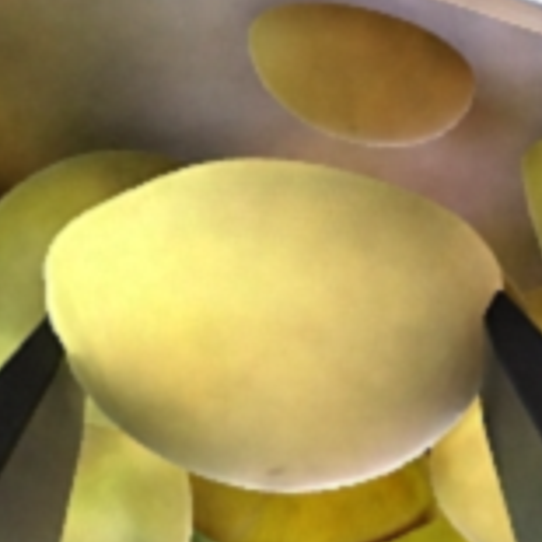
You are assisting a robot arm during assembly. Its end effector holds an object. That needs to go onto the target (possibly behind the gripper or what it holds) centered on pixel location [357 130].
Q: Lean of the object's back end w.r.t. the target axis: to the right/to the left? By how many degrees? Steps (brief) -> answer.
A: Leading end at [277, 292]
20 mm back along its center line: [284, 413]
If it were straight, that would be at [265, 423]
The difference has a component of 18.4 px to the right
At about 7.04 px/mm, that's 18.4 / 7.04 = 2.6 mm
Its back end leans asin(2.6 / 20) = 7° that way, so its leading end points to the left
Final answer: right, 7 degrees
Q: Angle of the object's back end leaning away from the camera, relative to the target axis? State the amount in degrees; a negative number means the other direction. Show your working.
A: If it were straight, the object would be seen about 70° from end-on
It's seen about 58° from end-on
Its back end leans 70 - 58 = 12° nearer to the camera, so its leading end points further from the camera
Final answer: -12
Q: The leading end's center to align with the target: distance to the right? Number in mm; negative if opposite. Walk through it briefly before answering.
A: Leading end at [277, 292], target at [357, 130]
Gap along the axis ≈ 30.2 mm
Pushed straight on, it lands at [293, 116]
Its miss has a component of 64.0 px to the left
Scale that way ≈ 6.19 px/mm
Offset = 64.0 / 6.19 = 10.3 mm
Final answer: 10.3
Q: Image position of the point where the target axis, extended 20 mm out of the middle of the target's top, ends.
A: [349, 243]
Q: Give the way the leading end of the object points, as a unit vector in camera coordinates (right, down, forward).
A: [-0.04, -0.82, 0.57]
